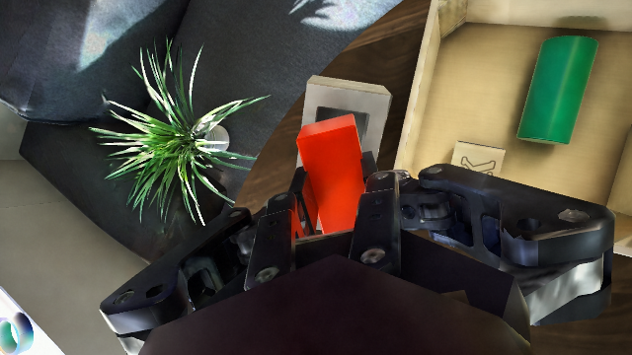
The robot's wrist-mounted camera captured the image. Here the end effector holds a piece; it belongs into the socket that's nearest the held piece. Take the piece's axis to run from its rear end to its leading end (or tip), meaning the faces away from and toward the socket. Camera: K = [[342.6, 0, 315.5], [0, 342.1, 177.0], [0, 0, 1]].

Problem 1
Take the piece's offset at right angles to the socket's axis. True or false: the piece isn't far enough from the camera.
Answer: False

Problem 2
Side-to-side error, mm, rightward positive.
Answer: 3.0 mm

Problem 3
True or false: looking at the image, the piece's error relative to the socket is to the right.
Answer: True

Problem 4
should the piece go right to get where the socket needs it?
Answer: no

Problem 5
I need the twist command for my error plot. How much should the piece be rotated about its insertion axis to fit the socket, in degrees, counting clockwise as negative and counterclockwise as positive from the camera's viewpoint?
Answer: -23°
